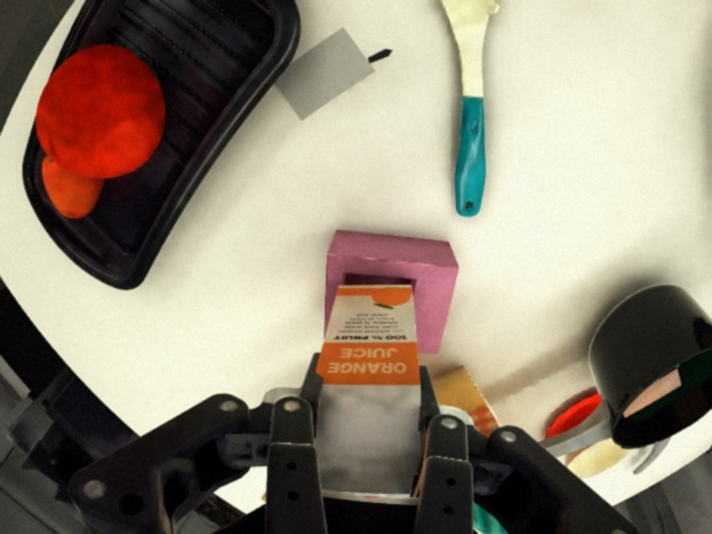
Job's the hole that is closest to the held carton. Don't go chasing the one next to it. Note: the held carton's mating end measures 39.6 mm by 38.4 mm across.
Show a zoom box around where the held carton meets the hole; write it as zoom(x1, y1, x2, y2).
zoom(100, 144, 490, 534)
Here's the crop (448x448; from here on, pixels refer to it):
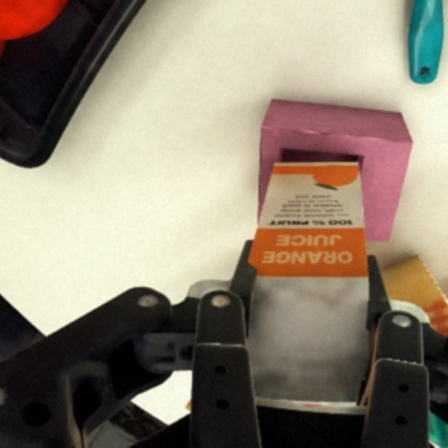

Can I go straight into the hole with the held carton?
Not yet. Twist the held carton 7° clockwise, as seen from its tail end. Then guide it straight in.

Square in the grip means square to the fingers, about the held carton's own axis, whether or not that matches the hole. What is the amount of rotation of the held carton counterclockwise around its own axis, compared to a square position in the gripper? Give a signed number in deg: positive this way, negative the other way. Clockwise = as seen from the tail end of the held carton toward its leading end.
9

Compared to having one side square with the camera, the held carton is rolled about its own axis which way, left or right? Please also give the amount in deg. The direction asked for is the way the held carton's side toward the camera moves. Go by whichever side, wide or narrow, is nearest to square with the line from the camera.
left, 5°
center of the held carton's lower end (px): (316, 198)
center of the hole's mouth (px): (317, 188)
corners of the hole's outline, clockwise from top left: (279, 146), (364, 155), (351, 224), (274, 216)
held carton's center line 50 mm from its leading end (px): (310, 272)
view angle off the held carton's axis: 35°
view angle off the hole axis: 33°
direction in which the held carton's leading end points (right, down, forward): [0.09, -0.45, 0.89]
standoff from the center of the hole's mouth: 9.2 mm
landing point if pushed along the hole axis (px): (317, 187)
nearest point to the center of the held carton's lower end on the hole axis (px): (316, 198)
